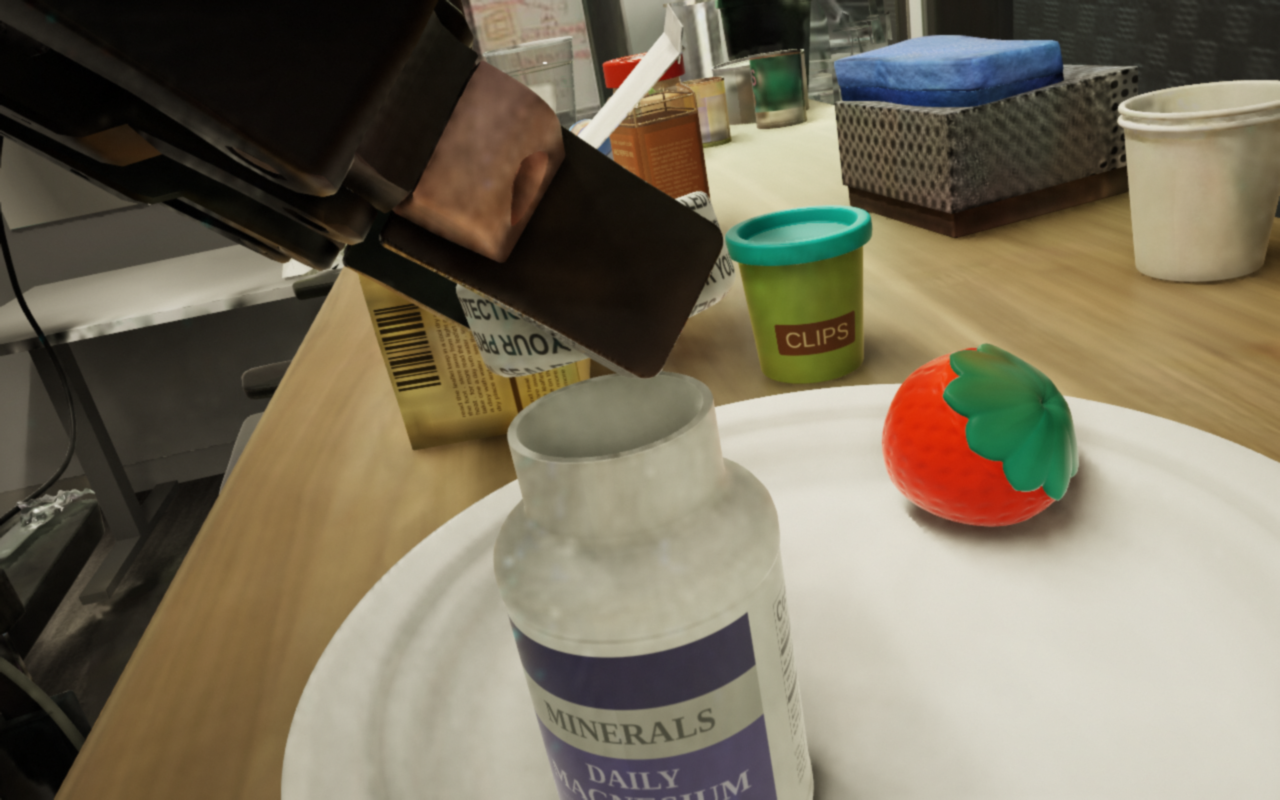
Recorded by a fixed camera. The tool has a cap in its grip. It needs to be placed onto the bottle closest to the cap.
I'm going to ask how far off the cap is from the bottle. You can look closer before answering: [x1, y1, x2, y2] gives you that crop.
[400, 110, 870, 580]
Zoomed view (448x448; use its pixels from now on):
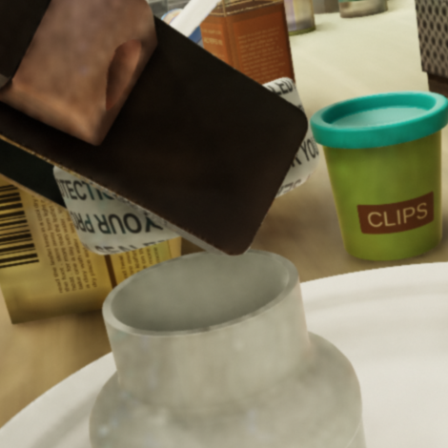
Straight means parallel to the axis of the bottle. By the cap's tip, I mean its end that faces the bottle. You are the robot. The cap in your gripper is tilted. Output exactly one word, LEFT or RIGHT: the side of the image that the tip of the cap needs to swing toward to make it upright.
LEFT
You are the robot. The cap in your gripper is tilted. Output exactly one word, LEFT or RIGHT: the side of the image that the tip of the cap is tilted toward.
RIGHT
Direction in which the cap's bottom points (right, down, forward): [0.34, 0.92, 0.19]
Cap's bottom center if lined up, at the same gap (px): [185, 219]
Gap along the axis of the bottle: 12 mm
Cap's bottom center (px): [205, 211]
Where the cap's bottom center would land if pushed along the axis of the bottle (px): [218, 279]
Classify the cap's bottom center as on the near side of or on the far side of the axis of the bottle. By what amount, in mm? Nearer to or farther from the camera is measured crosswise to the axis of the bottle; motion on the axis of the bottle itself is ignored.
Far side, 2 mm
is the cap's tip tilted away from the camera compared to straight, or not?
no
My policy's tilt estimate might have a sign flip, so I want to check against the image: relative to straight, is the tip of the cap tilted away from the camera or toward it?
The tip is tilted toward the camera.
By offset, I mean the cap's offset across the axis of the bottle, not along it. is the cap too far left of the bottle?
no
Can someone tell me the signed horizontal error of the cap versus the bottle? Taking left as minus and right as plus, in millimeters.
+3 mm
